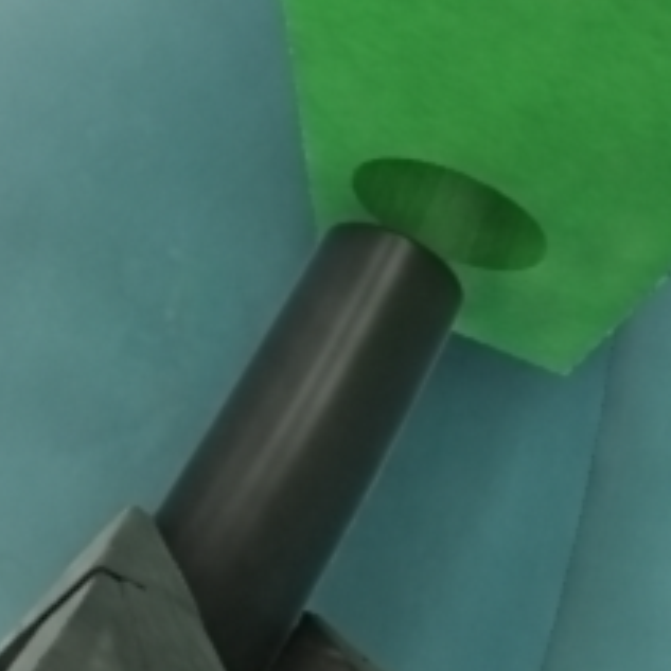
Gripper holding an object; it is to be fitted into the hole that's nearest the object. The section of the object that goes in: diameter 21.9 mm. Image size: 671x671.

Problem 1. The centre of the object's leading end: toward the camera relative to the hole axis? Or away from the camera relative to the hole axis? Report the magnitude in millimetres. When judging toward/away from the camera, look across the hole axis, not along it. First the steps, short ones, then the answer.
Leading end at (394, 267), hole at (447, 218)
Gap along the axis ≈ 6.1 mm
Pushed straight in, it lands at (410, 230)
Its miss has a component of 26.0 px away from the camera
Scale that way ≈ 2.82 px/mm
Offset = 26.0 / 2.82 = 9.2 mm
Final answer: 9.2 mm away
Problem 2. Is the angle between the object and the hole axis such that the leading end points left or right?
Right
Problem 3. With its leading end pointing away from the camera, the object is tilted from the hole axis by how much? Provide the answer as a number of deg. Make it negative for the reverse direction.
+7
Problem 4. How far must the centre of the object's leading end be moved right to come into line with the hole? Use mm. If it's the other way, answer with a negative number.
+4.1
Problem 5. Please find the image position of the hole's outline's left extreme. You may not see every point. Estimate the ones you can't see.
(351, 177)
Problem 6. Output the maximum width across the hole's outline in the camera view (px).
210
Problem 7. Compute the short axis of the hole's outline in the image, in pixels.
85
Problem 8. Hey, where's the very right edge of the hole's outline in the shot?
(543, 259)
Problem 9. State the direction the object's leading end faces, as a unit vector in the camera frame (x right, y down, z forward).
[0.50, -0.76, 0.42]
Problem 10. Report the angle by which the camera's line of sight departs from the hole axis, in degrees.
66
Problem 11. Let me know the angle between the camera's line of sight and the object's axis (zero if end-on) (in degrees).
64
